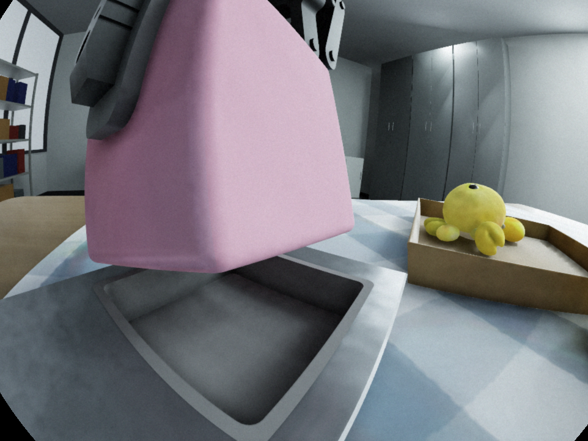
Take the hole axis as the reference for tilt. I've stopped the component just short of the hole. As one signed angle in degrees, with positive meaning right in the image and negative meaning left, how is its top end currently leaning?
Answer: -7.3°

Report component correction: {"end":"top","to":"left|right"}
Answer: {"end":"top","to":"right"}

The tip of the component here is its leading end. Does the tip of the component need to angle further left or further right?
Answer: Further left

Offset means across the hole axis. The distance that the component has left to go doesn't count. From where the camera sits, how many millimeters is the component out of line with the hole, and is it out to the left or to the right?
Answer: 3 mm, to the left

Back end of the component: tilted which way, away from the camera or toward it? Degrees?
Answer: Away from the camera, 19.5°
